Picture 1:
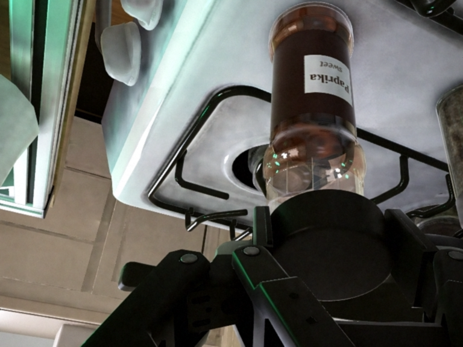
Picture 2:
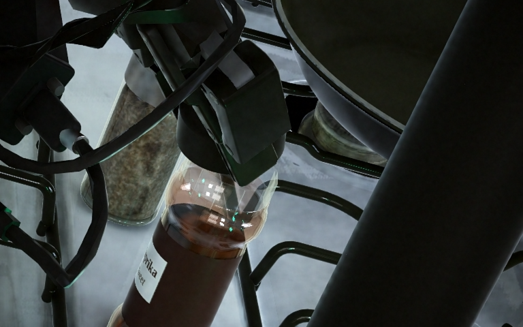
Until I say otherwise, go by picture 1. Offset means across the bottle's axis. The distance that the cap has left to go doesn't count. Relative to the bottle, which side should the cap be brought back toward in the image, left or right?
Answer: Left
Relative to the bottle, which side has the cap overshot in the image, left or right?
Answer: Right
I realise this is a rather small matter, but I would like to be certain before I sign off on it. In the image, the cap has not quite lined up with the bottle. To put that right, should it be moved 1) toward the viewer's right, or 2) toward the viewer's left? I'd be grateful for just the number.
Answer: 2
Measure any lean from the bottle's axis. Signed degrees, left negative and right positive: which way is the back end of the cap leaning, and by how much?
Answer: +4°
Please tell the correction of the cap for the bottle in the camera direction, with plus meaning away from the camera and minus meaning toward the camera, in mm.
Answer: +4.7 mm
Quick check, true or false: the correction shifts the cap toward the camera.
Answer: False
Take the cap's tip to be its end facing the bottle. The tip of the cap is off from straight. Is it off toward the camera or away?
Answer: away
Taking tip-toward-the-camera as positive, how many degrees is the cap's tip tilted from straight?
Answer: -18 degrees
